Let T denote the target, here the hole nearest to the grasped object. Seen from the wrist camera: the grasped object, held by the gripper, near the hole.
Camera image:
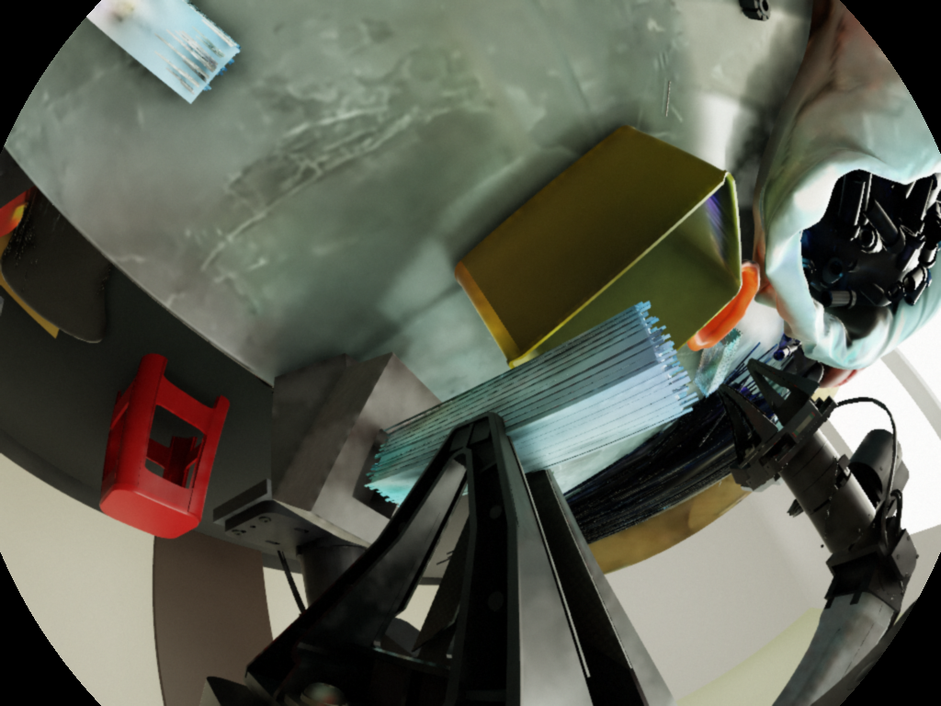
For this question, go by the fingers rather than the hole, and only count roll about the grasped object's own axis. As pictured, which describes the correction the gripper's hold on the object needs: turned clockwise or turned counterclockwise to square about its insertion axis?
It needs to be turned counterclockwise.

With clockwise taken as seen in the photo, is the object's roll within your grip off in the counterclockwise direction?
No

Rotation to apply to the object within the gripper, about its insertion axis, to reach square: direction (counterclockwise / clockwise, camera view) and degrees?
counterclockwise, 5.8°

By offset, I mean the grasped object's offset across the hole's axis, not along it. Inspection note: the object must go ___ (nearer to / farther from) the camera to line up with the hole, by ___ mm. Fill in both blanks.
Farther from, 0.8 mm

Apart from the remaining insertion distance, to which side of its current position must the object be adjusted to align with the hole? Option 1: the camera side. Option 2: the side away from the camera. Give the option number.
2

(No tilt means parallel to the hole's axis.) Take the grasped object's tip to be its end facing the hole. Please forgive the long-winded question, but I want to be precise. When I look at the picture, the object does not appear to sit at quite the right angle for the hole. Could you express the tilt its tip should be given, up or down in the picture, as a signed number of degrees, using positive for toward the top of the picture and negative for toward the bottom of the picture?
+14.0°

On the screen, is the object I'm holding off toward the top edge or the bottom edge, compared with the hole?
top

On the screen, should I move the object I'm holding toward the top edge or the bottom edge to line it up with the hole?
bottom

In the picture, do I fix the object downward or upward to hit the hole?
Fix it downward in the picture.

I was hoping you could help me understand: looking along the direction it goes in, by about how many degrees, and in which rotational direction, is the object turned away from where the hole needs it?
5.3° clockwise

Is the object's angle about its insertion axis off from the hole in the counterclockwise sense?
No.

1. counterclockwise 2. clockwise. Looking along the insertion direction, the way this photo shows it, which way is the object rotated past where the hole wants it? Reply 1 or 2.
2
